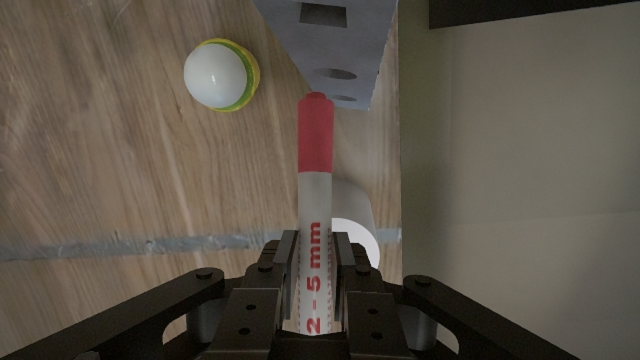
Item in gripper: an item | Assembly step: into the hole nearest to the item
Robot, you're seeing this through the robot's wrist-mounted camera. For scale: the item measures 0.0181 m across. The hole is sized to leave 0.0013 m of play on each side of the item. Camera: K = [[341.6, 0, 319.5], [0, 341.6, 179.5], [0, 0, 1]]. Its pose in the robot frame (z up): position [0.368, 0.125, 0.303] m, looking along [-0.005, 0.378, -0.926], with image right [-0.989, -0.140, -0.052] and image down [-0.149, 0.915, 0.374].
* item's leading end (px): [315, 94]
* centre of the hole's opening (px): [335, 74]
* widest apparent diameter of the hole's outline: 43 px
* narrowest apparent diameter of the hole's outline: 10 px
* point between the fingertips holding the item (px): [314, 257]
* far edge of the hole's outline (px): [334, 78]
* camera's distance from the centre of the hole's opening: 17.2 cm
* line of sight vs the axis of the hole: 78°
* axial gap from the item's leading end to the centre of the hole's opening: 11.1 mm
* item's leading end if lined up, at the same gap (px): [332, 97]
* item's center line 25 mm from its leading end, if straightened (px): [308, 146]
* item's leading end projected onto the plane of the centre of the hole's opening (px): [318, 71]
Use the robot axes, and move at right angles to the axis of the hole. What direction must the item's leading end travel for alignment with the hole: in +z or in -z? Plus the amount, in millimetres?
Unclear from this view: somewhere between 5.0 mm -z and 5.0 mm +z. A closer look or another angle would help.
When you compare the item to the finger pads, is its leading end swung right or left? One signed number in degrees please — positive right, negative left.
-2
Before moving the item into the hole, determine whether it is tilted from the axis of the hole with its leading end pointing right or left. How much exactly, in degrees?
left, 8°
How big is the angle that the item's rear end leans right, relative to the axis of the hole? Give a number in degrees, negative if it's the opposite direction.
8
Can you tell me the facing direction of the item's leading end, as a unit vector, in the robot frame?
[0.14, -0.87, -0.47]
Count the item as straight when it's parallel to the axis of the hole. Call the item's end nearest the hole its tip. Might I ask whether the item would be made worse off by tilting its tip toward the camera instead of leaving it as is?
No
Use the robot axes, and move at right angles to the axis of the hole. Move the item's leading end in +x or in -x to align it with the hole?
-x
